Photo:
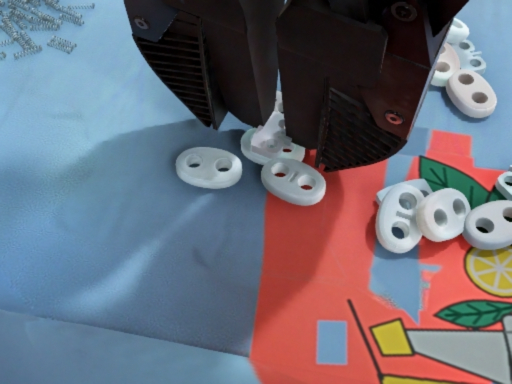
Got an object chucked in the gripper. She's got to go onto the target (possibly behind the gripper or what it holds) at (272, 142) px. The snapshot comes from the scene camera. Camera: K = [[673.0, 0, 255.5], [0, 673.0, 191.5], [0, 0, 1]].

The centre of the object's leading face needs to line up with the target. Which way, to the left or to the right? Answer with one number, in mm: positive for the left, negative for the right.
0.4

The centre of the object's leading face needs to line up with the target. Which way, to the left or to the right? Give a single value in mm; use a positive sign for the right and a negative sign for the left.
-0.4

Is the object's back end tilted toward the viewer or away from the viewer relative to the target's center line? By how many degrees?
0 degrees

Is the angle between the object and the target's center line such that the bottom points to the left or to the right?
left
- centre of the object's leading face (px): [274, 138]
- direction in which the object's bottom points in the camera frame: [-0.08, 0.60, 0.79]
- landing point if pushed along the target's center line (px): [274, 142]
